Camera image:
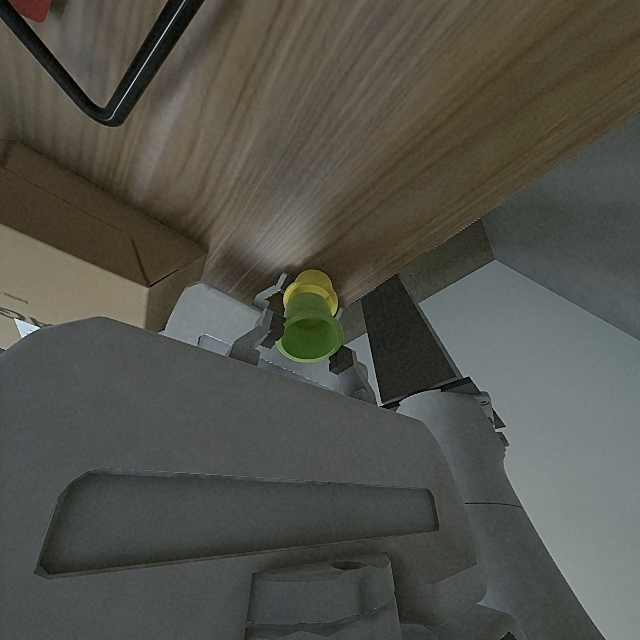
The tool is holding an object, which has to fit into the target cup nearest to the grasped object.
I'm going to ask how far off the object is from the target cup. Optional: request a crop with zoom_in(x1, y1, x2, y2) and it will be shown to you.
zoom_in(240, 240, 370, 370)
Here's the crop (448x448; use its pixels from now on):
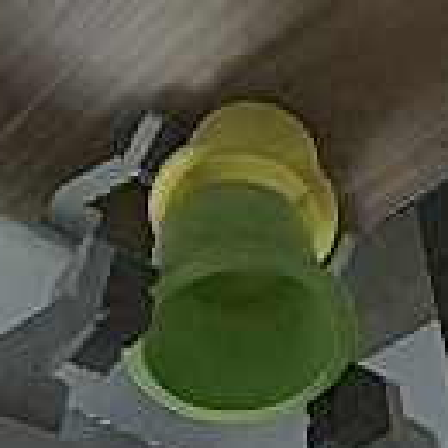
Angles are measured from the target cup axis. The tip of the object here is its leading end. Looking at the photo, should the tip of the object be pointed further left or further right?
It should be pointed further right.
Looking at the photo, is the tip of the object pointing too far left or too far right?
It's pointing too far left.
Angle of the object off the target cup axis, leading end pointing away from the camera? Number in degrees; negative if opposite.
2
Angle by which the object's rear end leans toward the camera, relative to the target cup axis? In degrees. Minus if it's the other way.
2
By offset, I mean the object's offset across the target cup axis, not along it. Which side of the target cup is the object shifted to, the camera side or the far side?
The camera side, 7.0 mm.
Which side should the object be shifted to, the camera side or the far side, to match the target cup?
The far side, 7.0 mm.
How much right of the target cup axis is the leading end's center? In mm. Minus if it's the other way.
-1.5
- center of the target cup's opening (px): (242, 222)
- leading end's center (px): (232, 245)
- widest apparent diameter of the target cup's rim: 154 px
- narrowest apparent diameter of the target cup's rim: 126 px
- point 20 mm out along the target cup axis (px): (235, 265)
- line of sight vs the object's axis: 35°
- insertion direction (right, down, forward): [0.05, -0.63, 0.78]
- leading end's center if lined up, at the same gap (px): (235, 267)
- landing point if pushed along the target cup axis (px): (240, 201)
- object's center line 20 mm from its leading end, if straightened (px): (223, 296)
